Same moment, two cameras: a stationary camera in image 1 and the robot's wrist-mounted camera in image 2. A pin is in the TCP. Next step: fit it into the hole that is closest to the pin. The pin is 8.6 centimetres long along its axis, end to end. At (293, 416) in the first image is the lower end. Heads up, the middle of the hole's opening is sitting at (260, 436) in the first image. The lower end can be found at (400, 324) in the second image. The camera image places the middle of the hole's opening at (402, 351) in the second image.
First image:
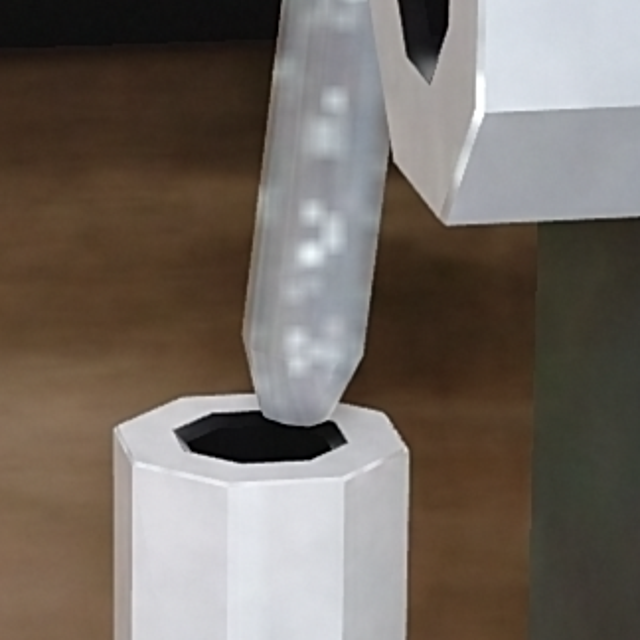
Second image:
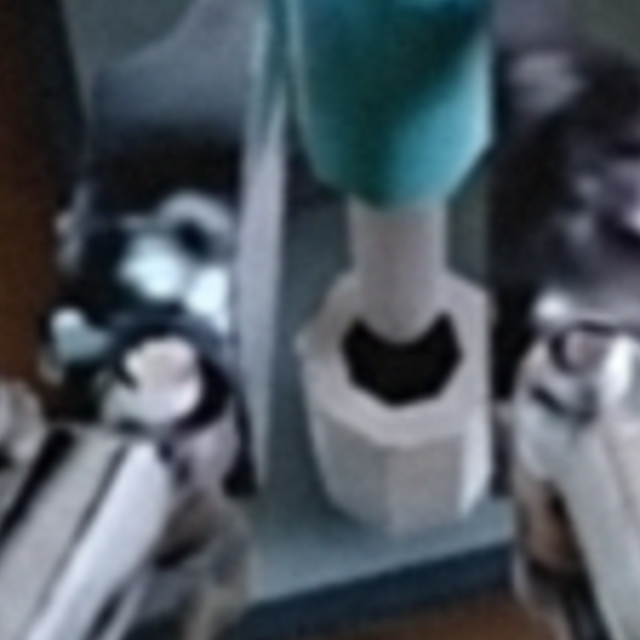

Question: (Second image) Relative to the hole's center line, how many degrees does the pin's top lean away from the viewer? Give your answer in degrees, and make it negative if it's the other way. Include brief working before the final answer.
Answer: If it were straight, the pin would be seen about 21° from end-on
It's seen about 27° from end-on
Its top leans 27 - 21 = 6° away from the viewer, so its lower end points toward the viewer
Answer: 6

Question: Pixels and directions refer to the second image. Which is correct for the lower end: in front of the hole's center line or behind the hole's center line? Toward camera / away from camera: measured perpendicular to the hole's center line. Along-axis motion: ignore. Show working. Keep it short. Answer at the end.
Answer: The second image: lower end at (400, 324), hole at (402, 351)
The first image: lower end at (293, 416), hole at (260, 436)
Let g be the gap along the axis, d the offset away from the second image's camera, and s the offset to the right in the second image
s ≈ -0.1 mm
In the second image it looks 3.0 mm out along the axis: 0.35 g + 0.94 d = 3.0
In the first image it looks 1.6 mm out along the axis: 0.95 g - 0.01 d - 0.32 s = 1.6
Solving: g = 1.7 mm, d = 2.6 mm
Answer: behind

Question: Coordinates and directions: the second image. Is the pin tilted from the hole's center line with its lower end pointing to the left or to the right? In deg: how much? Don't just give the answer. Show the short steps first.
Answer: Lower end at (400, 324)
50 mm back along its center line: (391, 77)
If it were straight, that would be at (393, 127)
The difference has a component of 0.2 px to the left
At about 10.77 px/mm, that's 0.2 / 10.77 = 0.0 mm
Its top leans asin(0.0 / 50) = 0° that way
Answer: 0°
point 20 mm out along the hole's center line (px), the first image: (262, 191)
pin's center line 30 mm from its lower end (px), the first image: (338, 48)
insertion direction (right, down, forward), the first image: [0.01, 0.95, 0.31]
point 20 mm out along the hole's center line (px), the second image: (399, 284)
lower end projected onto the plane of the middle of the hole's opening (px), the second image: (400, 330)
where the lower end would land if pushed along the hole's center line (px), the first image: (293, 436)
